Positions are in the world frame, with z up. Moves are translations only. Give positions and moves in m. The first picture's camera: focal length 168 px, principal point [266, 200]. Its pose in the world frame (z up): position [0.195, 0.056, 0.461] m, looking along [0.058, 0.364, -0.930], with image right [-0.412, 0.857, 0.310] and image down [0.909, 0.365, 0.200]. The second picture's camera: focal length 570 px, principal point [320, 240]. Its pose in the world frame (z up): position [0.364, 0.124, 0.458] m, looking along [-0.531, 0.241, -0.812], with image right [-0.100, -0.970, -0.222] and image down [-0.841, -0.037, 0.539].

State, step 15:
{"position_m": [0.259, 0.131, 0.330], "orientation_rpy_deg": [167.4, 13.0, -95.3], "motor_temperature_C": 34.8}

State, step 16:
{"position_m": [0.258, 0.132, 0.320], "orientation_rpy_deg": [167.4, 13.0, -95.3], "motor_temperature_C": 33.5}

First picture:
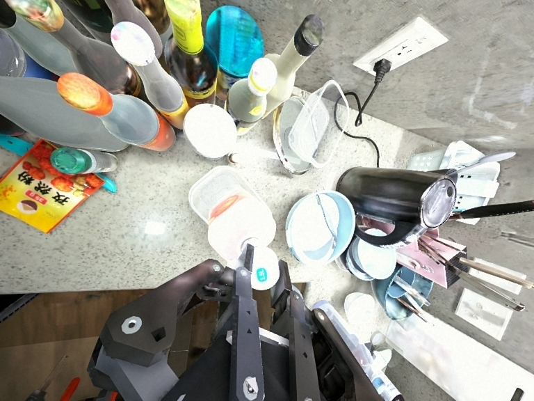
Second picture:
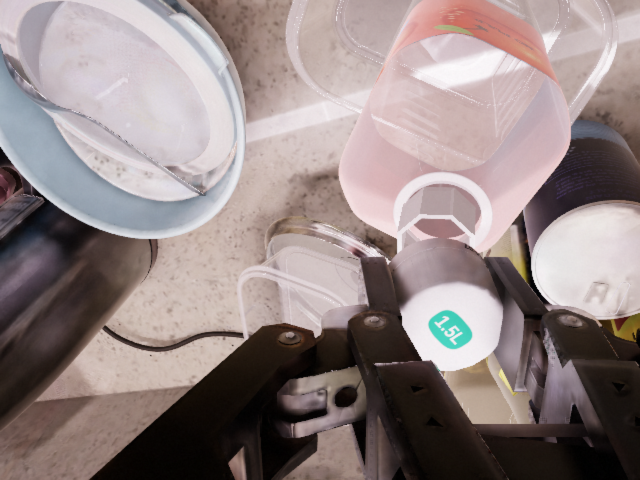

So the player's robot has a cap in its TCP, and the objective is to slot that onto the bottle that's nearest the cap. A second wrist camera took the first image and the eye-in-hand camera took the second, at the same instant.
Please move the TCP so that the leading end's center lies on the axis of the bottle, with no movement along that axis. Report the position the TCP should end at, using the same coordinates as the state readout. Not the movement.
[0.261, 0.133, 0.320]
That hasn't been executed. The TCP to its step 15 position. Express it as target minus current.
[0.001, -0.001, 0.010]
